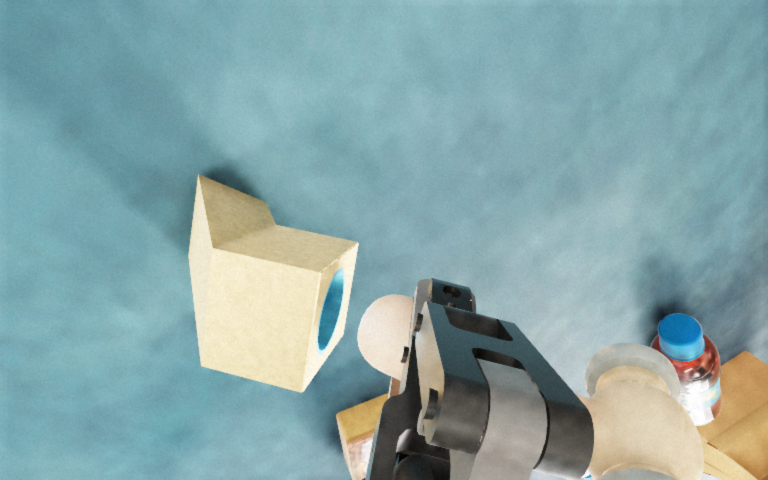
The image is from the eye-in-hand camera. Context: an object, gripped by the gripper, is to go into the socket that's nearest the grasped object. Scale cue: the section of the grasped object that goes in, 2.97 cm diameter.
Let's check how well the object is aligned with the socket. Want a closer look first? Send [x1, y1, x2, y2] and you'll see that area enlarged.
[270, 230, 440, 400]
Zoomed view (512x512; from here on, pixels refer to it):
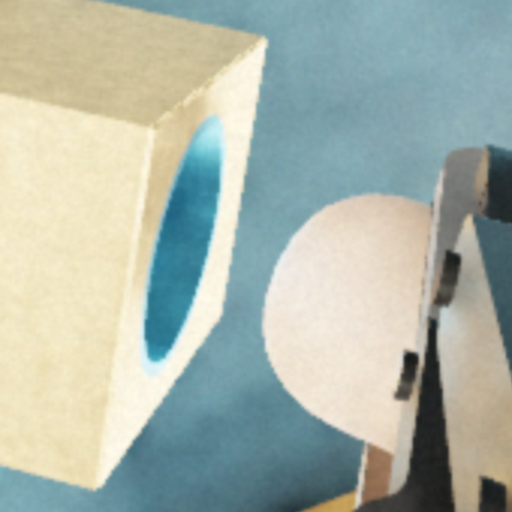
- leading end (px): [280, 268]
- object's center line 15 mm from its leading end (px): [386, 316]
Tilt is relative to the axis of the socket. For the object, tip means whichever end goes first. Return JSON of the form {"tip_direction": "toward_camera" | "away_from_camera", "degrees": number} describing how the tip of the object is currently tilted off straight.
{"tip_direction": "away_from_camera", "degrees": 3}
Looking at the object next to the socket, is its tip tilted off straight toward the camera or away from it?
Its tip is tilted off away from the camera.
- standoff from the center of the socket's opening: 12 mm
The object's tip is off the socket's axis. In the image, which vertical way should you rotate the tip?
Down
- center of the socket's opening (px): [185, 244]
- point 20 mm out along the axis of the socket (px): [336, 280]
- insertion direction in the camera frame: [-0.97, -0.20, 0.14]
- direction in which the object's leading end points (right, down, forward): [-0.91, -0.36, 0.22]
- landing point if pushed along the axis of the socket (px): [189, 247]
